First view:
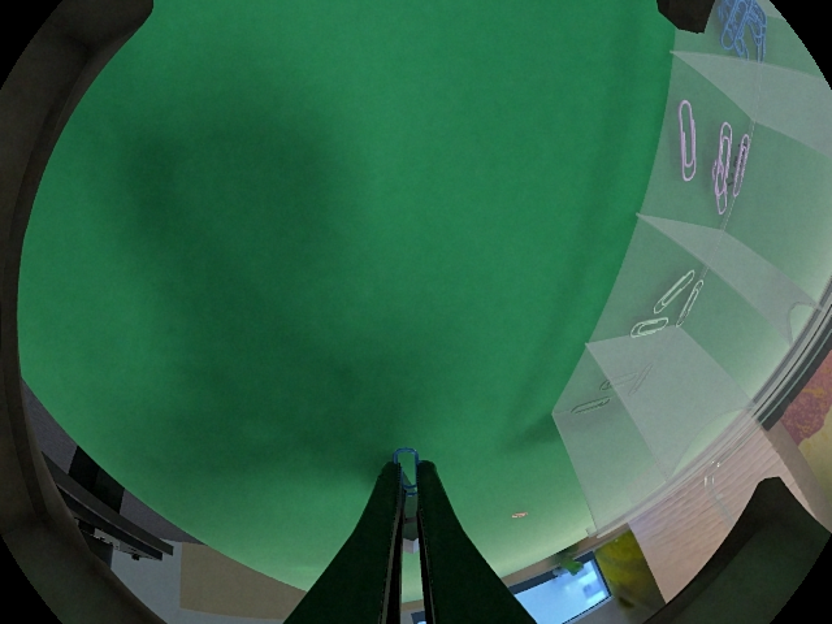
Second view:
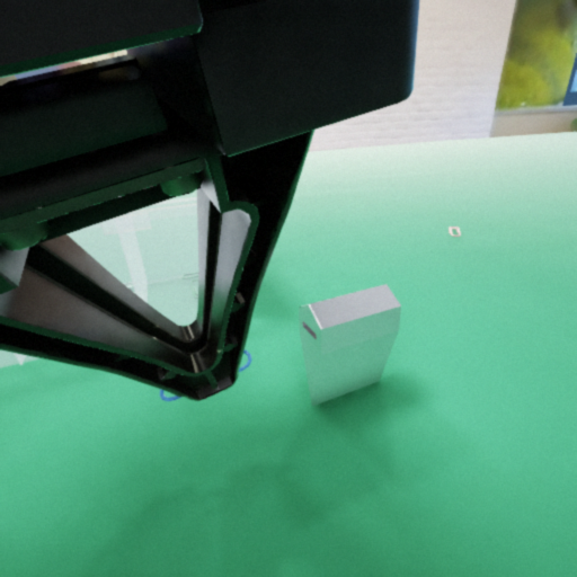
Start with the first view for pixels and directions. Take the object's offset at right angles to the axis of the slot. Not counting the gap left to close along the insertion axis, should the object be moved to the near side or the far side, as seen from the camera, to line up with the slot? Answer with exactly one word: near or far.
near
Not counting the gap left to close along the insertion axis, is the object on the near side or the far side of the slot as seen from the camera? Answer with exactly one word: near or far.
far
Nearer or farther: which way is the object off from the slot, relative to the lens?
Farther
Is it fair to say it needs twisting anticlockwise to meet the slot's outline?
Yes
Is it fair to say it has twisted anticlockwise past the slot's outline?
No
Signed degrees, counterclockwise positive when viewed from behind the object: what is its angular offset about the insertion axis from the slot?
-12
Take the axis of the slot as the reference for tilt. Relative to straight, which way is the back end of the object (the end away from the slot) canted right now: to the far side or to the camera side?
Far side
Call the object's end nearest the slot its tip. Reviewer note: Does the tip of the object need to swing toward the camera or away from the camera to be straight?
The tip needs to swing 8° away from the camera.
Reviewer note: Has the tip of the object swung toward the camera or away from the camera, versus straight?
The tip has swung 8° toward the camera.
